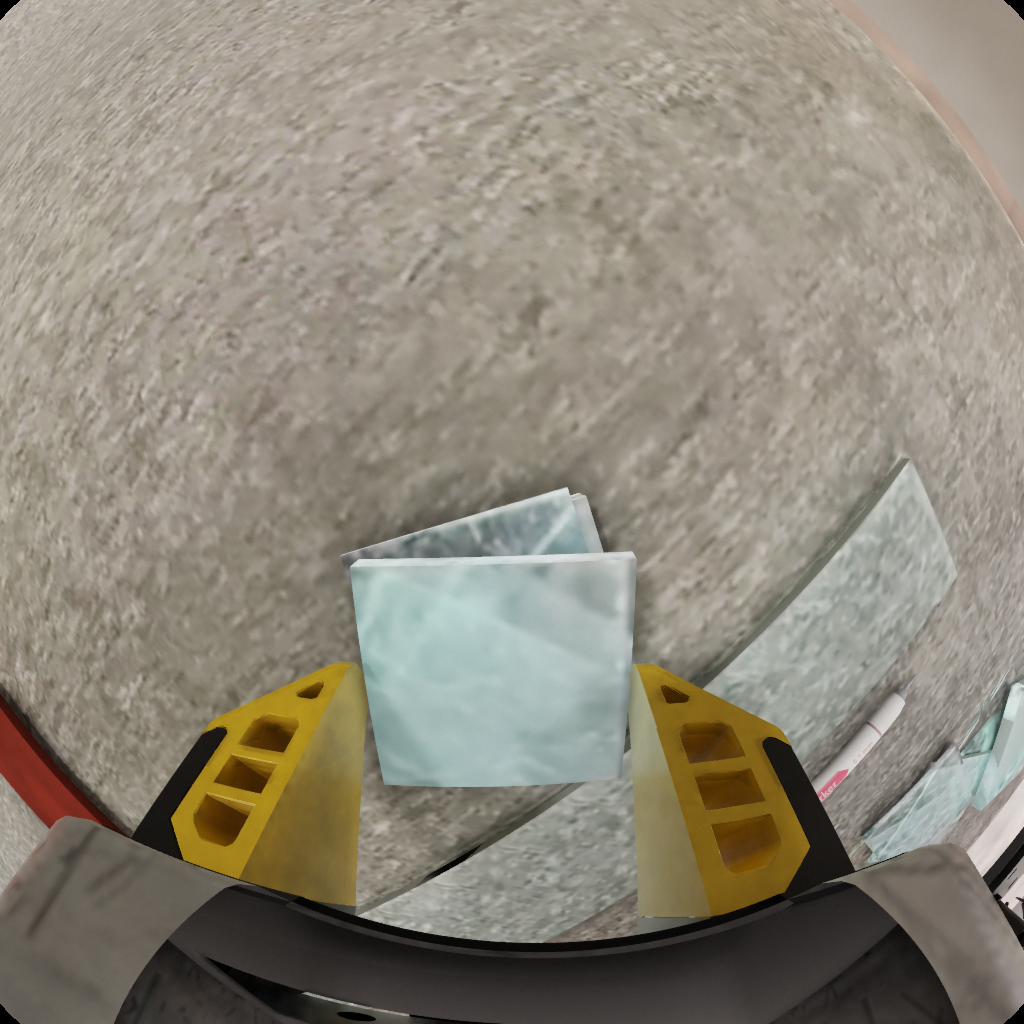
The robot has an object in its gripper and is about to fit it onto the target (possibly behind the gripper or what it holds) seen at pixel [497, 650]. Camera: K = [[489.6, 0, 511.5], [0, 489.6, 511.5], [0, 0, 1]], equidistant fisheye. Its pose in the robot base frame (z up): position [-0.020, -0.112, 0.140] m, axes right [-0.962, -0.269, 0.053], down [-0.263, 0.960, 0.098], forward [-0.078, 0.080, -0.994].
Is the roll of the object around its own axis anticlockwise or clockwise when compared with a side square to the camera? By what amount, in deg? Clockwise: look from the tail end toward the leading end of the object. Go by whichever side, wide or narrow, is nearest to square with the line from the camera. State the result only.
anticlockwise, 10.7 deg

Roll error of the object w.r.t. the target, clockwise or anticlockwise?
clockwise

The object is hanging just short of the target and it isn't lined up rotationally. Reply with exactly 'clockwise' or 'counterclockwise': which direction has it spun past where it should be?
clockwise

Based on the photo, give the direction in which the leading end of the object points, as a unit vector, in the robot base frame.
[-0.08, -0.12, -0.99]

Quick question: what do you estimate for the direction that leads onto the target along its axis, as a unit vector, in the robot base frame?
[0.00, 0.00, -1.00]

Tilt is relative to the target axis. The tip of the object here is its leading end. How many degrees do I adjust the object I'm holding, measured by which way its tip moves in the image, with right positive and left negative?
-6.4°

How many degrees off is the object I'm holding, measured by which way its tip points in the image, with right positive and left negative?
6.4°

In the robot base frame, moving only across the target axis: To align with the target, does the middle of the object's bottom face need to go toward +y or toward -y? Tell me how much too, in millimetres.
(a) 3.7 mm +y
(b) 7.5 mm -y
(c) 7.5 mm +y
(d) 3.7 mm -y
d

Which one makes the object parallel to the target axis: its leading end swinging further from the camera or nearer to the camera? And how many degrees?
further, 5.4 deg

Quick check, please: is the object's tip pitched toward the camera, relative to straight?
Yes

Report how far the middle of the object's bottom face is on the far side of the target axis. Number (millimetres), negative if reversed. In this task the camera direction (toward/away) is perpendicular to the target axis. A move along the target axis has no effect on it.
3.7

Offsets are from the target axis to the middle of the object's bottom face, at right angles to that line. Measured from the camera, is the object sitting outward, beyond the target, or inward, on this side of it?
Outward

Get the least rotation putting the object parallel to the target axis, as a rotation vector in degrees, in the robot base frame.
[7, -4, 0]
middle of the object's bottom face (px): [495, 681]
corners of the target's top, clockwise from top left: [337, 555], [576, 482], [639, 724], [430, 783]
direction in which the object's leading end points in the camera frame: [0.05, -0.20, 0.98]
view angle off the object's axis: 31.5 deg
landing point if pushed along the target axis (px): [494, 663]
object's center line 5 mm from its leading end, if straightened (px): [496, 689]
